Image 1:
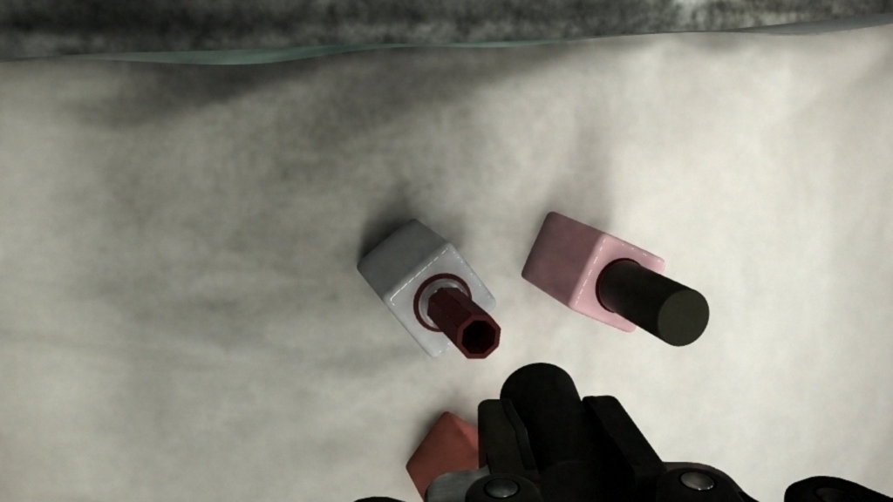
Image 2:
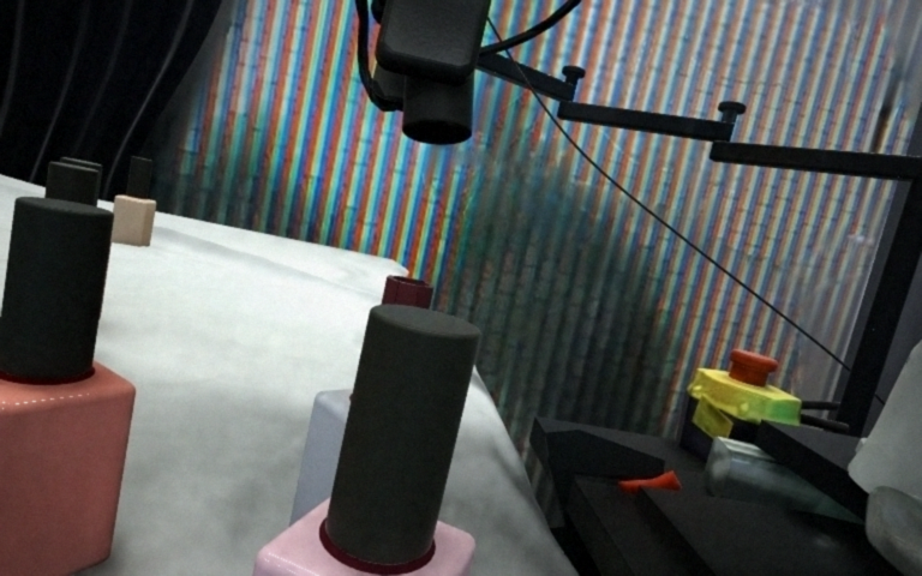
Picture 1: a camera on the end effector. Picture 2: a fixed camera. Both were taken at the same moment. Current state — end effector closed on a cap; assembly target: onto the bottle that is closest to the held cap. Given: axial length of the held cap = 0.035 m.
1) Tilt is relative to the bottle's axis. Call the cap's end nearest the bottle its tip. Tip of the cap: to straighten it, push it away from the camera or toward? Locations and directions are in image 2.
Away
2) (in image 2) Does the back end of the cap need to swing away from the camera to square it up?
No
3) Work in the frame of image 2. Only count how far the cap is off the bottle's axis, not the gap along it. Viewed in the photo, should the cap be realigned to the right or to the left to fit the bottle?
Right
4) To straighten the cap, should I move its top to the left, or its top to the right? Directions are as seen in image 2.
Top to the right
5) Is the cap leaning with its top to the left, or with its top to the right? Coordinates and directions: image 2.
Top to the left
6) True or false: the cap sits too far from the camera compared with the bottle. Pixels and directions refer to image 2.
False
